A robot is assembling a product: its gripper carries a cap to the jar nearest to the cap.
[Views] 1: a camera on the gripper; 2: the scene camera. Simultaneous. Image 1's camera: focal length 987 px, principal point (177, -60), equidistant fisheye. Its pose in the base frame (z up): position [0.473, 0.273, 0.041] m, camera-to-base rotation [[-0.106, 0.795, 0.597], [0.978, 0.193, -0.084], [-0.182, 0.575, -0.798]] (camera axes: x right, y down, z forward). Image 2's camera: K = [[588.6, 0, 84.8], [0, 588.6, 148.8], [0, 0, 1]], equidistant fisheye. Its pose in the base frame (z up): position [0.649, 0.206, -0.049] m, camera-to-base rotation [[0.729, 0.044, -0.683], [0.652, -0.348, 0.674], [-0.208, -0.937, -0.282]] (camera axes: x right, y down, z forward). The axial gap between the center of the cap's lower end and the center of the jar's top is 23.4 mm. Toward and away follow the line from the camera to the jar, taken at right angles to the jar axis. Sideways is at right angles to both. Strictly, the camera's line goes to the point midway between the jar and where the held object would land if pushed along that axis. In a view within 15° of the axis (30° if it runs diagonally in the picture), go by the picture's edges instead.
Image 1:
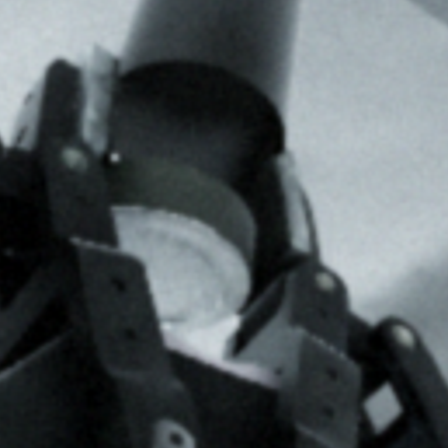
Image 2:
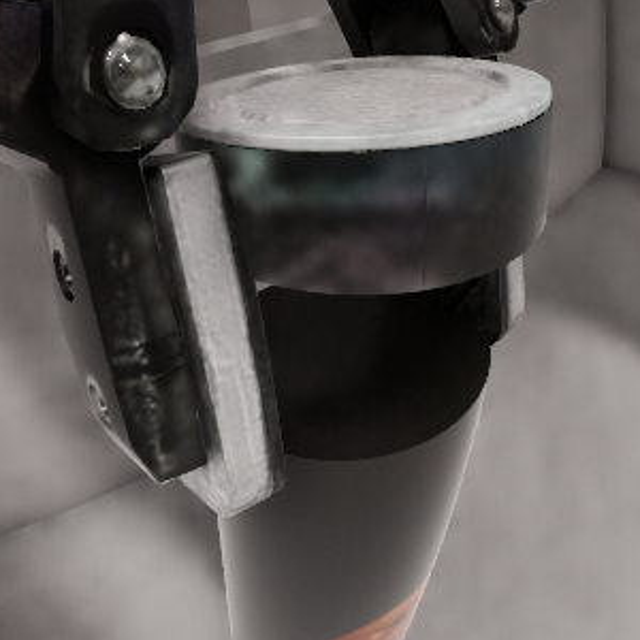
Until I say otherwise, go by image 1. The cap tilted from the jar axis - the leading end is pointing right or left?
Left
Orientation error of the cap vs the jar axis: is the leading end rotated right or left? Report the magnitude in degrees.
4 deg left
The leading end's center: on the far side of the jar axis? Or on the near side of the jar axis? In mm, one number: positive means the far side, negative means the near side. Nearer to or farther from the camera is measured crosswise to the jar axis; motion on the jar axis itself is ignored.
4
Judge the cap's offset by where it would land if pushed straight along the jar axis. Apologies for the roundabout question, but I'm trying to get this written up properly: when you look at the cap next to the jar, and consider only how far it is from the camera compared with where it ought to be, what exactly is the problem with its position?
It's too far from the camera
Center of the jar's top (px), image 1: (191, 132)
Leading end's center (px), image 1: (152, 225)
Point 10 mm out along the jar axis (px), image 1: (182, 167)
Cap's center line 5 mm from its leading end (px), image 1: (149, 246)
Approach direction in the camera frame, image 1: [0.18, -0.57, 0.80]
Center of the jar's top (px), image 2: (344, 346)
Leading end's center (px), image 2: (364, 201)
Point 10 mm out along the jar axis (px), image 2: (345, 284)
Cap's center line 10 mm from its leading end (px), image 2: (361, 111)
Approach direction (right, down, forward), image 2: [0.21, 0.94, 0.28]
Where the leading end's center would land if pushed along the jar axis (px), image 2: (362, 366)
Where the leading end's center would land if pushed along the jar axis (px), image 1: (174, 140)
